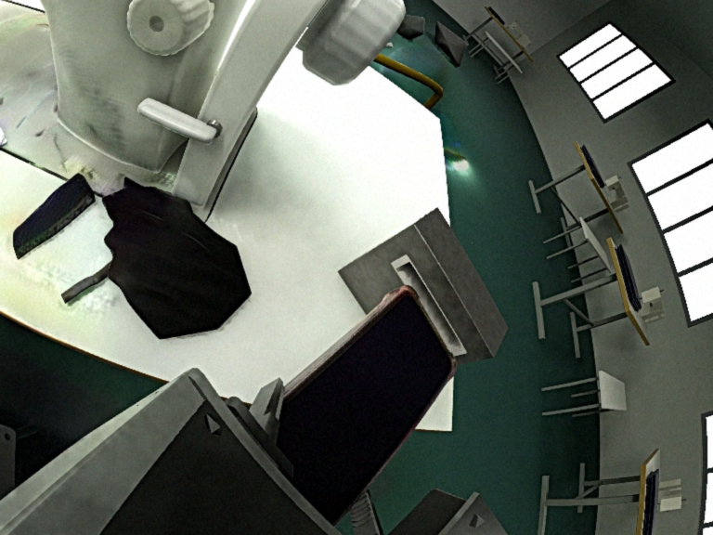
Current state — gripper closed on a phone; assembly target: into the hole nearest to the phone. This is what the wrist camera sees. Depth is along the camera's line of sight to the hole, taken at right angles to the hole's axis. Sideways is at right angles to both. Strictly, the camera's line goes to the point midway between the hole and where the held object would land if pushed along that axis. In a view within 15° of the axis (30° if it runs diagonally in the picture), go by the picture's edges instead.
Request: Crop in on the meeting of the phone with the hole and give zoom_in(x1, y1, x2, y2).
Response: zoom_in(180, 165, 550, 535)
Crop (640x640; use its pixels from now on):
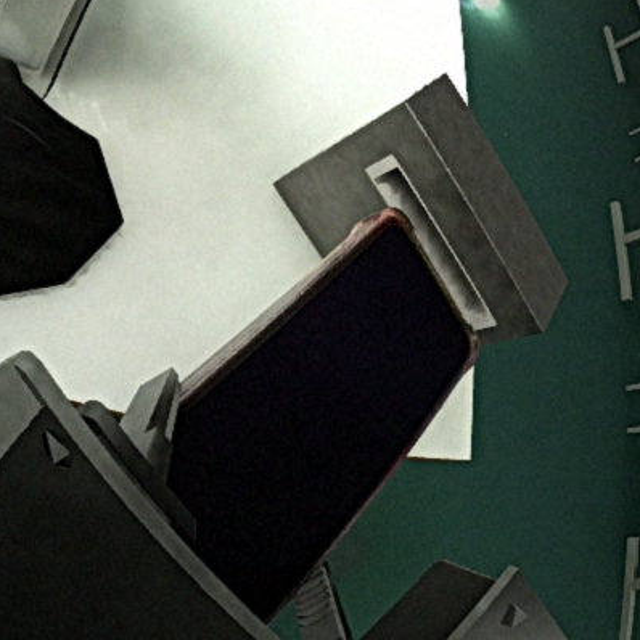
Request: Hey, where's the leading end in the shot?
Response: (432,279)
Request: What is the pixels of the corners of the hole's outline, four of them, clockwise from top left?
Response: (373,179), (398,166), (490,315), (463,322)
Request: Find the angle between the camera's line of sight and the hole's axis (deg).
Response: 43 degrees
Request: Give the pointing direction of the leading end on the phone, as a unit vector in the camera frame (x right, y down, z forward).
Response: [0.60, -0.42, 0.67]
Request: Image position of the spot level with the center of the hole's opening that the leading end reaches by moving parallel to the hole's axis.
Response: (445,262)
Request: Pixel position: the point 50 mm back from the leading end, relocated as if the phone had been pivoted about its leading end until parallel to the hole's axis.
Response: (374,348)
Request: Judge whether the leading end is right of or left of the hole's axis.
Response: right
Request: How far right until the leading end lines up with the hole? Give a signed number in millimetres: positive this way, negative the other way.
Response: -9
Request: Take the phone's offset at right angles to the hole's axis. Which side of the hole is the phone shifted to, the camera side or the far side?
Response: The far side, 2 mm.
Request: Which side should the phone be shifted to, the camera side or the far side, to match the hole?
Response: The camera side, 2 mm.
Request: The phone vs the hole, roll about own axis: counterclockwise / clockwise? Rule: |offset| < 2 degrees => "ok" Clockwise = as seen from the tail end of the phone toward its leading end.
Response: ok
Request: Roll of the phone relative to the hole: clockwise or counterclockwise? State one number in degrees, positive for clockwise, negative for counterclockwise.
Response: 1
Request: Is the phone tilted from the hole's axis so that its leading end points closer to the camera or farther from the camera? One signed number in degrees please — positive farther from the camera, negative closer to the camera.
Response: 0
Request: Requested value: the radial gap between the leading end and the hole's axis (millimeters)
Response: 9 mm
